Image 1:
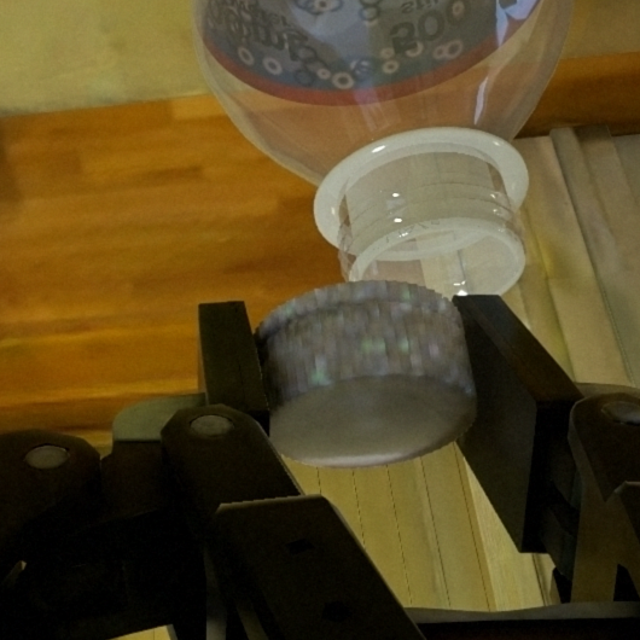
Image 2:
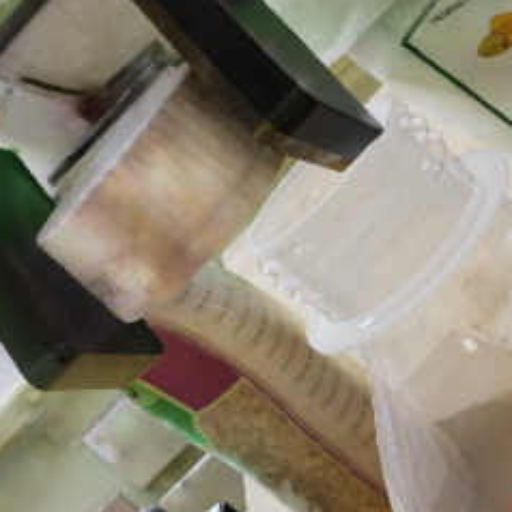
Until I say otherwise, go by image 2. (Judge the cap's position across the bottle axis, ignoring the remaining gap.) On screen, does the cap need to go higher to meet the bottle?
Yes
